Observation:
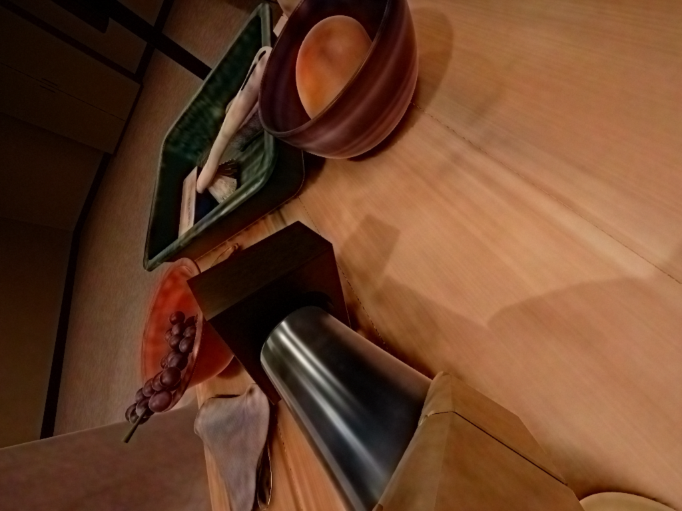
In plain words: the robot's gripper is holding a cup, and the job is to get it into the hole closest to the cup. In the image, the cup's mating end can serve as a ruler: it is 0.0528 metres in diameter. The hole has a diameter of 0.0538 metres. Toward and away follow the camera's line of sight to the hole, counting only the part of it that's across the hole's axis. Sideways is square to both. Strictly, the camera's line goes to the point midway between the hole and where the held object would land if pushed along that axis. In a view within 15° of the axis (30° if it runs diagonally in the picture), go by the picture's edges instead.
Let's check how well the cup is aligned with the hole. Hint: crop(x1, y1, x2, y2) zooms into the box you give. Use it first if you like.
crop(220, 230, 460, 470)
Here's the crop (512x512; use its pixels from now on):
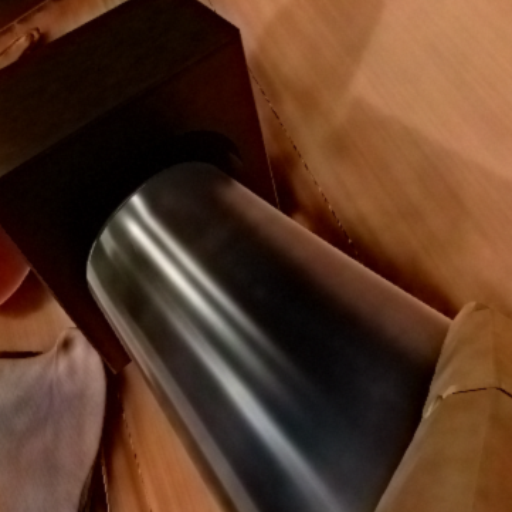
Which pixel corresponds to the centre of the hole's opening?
(173, 205)
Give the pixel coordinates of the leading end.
(156, 227)
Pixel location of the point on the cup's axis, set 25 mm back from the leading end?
(212, 286)
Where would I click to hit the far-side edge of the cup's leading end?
(180, 255)
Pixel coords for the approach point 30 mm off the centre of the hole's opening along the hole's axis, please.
(230, 271)
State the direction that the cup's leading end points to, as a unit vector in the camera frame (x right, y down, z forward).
[-0.69, -0.47, 0.55]
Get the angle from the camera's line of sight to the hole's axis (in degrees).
53
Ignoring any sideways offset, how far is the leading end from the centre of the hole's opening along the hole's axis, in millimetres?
7.1 mm
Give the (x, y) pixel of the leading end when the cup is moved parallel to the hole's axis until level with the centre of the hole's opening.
(144, 212)
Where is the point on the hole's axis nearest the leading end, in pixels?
(185, 219)
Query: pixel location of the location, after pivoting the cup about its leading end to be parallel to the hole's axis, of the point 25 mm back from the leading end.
(204, 287)
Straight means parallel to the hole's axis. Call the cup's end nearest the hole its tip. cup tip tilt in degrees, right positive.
-4
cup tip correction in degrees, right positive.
4
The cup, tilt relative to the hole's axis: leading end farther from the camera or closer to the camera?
closer
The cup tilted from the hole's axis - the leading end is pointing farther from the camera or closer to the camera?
closer
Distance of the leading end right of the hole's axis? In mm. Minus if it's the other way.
-7.7
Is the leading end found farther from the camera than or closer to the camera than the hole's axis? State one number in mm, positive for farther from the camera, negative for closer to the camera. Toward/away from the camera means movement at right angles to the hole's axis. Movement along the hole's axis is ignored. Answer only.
-6.9
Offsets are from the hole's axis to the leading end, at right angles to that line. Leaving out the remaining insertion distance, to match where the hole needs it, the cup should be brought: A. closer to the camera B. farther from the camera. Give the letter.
B
